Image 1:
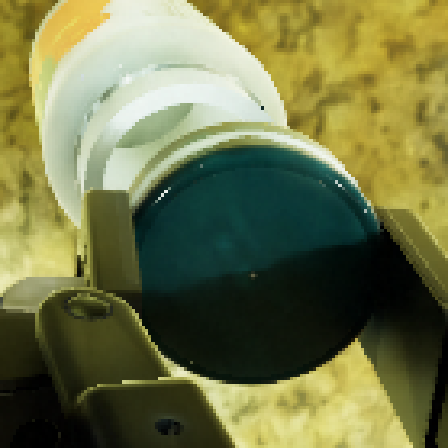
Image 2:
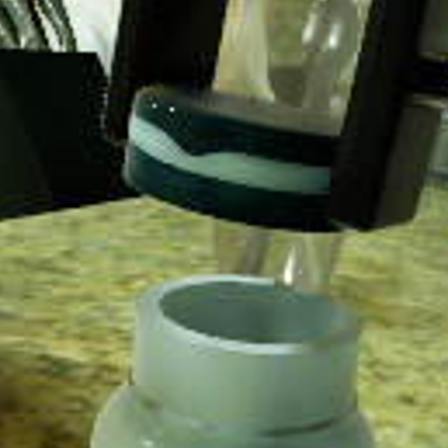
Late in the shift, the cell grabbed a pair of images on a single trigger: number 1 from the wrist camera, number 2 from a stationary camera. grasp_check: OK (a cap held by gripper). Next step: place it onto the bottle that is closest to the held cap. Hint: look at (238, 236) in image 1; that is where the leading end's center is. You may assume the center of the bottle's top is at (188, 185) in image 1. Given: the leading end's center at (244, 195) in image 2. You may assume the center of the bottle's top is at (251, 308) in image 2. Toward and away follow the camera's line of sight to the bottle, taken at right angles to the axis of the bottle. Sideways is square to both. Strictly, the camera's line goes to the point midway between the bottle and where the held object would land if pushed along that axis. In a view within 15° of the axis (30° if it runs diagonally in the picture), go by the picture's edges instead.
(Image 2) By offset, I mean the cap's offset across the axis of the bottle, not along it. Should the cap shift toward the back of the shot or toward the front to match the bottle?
Toward the front
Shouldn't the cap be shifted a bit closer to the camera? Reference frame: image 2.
Yes
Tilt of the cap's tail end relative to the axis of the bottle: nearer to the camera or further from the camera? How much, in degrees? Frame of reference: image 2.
0°
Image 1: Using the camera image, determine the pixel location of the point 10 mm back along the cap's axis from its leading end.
(248, 262)
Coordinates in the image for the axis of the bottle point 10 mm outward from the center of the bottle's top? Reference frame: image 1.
(198, 204)
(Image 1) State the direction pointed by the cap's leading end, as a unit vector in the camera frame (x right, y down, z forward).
[0.08, -0.29, 0.95]
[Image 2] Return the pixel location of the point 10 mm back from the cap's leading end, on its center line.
(255, 136)
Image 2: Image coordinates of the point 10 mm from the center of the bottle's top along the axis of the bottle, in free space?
(258, 251)
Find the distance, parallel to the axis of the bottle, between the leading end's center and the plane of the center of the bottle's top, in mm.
18.1 mm
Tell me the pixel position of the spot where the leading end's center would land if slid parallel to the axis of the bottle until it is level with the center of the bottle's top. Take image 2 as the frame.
(233, 297)
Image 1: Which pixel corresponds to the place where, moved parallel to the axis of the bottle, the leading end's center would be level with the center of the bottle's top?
(216, 198)
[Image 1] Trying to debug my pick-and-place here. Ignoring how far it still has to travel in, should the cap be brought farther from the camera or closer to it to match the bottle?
Closer
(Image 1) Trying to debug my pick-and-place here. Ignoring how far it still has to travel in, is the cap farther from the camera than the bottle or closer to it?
Farther
